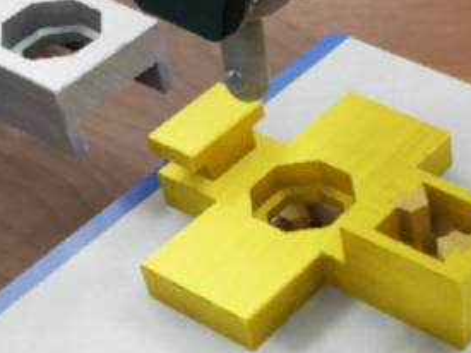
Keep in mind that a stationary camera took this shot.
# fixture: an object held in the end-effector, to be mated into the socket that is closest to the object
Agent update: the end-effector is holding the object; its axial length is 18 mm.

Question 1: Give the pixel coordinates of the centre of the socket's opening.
(302, 195)

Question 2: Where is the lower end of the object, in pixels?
(250, 95)

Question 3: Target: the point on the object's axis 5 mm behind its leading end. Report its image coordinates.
(245, 62)

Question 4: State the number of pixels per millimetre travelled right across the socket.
6.8

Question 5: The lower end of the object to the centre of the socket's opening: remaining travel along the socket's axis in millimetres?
16 mm

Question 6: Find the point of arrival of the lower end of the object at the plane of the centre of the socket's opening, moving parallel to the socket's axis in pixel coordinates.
(268, 186)

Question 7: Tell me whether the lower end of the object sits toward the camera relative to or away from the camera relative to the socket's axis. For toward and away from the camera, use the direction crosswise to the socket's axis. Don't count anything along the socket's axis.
away

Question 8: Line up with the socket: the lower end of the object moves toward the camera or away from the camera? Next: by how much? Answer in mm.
3 mm toward

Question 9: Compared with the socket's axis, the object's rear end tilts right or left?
right

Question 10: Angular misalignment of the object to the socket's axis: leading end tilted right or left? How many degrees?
3 degrees left

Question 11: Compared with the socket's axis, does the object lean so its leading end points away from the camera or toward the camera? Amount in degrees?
4 degrees toward
